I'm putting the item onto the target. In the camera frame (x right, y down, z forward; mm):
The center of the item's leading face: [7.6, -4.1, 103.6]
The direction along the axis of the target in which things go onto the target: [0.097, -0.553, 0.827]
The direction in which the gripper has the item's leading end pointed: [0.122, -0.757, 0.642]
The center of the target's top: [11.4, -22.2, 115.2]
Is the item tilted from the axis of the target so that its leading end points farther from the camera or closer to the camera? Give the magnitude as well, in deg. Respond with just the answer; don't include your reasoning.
16 deg closer
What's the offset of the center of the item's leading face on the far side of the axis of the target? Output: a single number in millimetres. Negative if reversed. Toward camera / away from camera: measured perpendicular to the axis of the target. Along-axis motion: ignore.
9
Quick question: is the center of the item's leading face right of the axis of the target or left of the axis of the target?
left
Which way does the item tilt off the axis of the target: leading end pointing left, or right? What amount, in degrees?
2 deg right
